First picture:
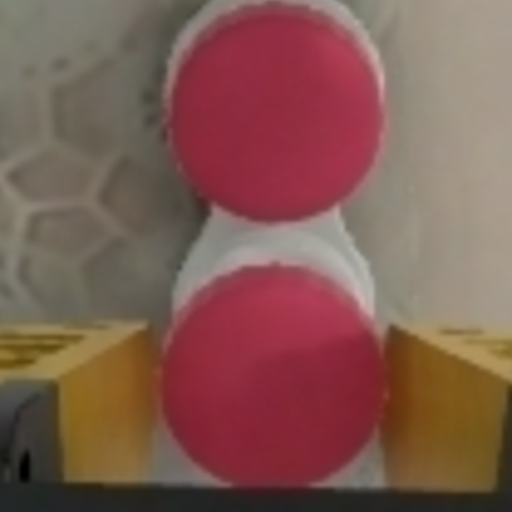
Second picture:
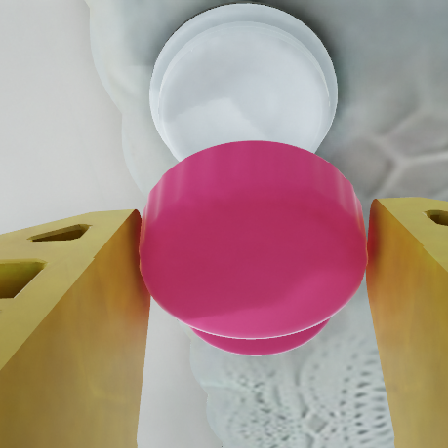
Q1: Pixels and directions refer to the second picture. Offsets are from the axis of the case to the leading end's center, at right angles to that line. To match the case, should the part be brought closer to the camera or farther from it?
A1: Closer
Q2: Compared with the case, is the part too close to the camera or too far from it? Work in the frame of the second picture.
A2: Too far
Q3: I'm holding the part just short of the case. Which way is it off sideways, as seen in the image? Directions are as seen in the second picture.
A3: Right.
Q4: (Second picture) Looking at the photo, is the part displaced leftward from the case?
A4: No
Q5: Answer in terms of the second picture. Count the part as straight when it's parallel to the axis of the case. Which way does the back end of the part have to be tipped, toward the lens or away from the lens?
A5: Toward the lens
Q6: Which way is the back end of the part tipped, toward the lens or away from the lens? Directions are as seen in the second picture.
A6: Away from the lens
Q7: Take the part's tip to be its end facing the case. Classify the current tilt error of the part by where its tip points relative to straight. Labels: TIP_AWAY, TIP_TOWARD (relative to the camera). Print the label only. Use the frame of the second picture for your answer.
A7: TIP_TOWARD
